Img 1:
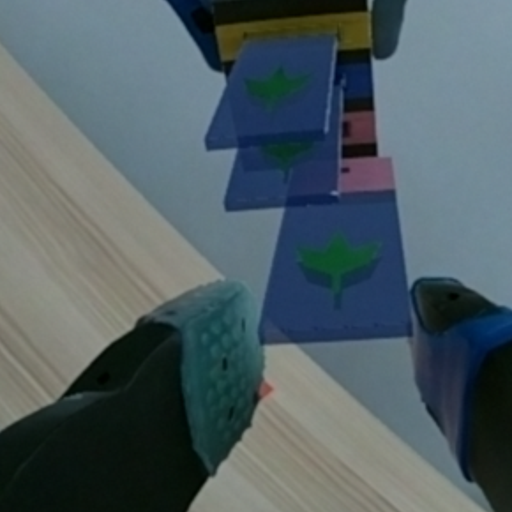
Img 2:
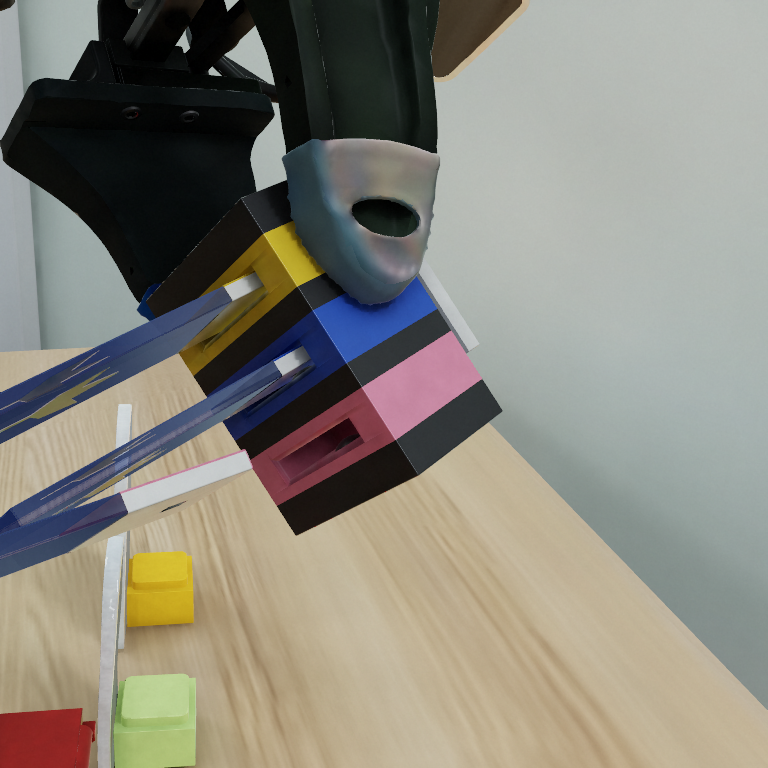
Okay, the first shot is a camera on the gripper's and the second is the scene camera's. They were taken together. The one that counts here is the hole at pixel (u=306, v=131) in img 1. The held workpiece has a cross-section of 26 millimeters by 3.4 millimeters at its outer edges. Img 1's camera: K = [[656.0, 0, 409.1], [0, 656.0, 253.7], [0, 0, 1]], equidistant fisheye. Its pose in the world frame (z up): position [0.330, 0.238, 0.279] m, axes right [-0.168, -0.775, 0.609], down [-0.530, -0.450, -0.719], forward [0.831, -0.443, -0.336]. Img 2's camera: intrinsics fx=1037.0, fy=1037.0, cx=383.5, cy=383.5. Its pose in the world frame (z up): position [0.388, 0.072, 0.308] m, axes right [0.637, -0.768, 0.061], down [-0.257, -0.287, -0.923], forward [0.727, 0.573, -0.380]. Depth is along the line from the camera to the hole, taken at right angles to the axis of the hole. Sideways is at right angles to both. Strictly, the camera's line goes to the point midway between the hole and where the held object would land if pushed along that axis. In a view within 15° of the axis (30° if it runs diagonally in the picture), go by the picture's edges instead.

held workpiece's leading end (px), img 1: [343, 164]
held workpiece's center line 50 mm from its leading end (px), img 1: [338, 257]
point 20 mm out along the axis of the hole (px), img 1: [301, 166]
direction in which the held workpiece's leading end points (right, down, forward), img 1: [-0.07, -0.49, 0.87]
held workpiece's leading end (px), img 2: [213, 480]
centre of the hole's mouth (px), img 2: [316, 450]
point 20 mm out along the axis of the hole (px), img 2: [239, 501]
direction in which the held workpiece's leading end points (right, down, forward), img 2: [0.72, -0.24, 0.65]
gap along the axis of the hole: 29.6 mm
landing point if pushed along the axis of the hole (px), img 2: [334, 403]
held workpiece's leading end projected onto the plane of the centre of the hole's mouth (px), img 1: [345, 112]
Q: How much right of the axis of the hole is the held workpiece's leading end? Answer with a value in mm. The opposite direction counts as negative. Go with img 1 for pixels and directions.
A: +11.5
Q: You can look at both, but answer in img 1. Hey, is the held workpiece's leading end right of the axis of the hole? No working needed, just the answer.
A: yes
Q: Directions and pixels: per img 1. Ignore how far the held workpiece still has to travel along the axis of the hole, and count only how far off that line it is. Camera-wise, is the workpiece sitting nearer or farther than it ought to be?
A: nearer
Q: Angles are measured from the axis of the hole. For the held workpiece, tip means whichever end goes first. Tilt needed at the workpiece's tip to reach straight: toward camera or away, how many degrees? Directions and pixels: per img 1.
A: Toward, 11°
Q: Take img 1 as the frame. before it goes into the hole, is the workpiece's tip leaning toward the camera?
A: no
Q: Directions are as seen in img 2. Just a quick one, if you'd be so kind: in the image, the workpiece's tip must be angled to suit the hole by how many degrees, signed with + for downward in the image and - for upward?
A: -11°
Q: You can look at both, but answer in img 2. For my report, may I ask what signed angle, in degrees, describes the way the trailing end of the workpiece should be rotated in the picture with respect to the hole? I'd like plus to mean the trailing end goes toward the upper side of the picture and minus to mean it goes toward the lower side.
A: -11°
